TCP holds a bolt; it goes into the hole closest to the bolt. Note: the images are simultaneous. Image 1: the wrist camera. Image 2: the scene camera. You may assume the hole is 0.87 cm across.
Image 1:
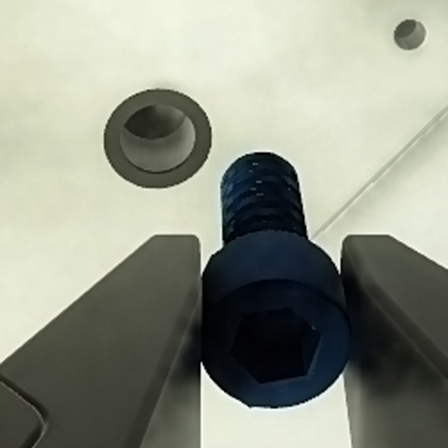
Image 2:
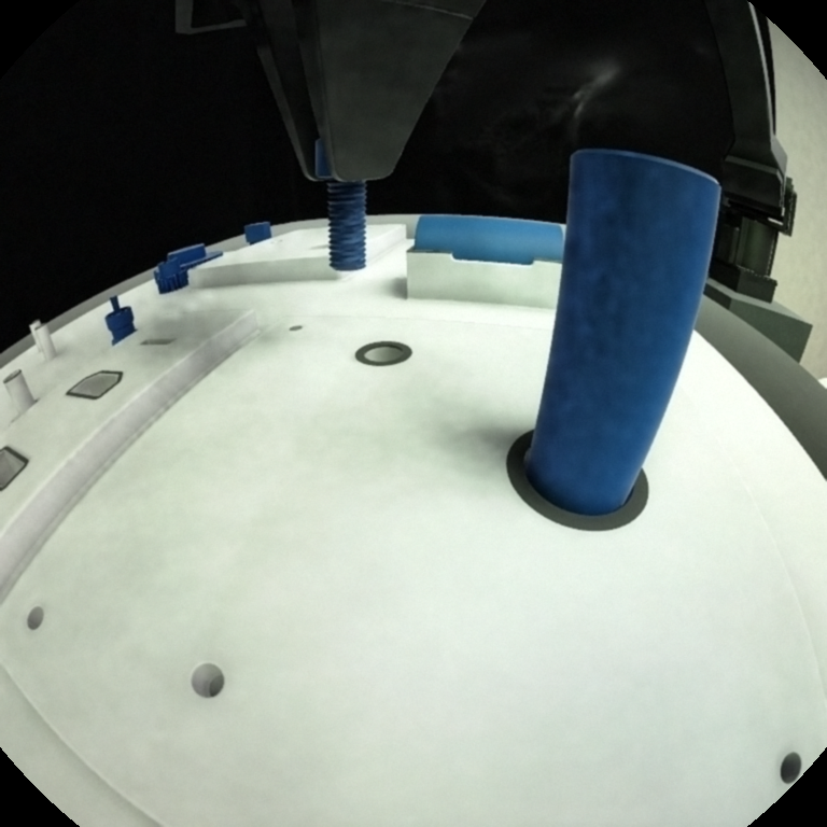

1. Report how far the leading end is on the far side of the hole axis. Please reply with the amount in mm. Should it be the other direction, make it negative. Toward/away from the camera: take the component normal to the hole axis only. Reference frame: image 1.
-0.9

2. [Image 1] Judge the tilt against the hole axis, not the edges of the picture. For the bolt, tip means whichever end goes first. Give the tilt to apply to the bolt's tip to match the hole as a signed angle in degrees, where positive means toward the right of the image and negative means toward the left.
-6°

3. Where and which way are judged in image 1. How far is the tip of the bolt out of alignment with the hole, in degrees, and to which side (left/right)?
6 degrees, right
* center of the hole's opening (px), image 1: x=158, y=139
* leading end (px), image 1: x=259, y=184
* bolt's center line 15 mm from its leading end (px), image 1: x=267, y=260
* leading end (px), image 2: x=347, y=266
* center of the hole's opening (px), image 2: x=383, y=352
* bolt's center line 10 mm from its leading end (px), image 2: x=347, y=222
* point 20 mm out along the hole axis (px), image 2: x=378, y=264
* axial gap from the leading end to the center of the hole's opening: 18.6 mm
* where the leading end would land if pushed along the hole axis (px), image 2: x=354, y=342
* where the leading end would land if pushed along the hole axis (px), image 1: x=237, y=113

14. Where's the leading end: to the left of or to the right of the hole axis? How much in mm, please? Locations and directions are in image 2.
left, 6.5 mm

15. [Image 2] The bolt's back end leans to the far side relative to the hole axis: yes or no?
no

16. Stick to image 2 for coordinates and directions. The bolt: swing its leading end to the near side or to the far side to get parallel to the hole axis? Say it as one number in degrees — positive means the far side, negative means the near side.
-5
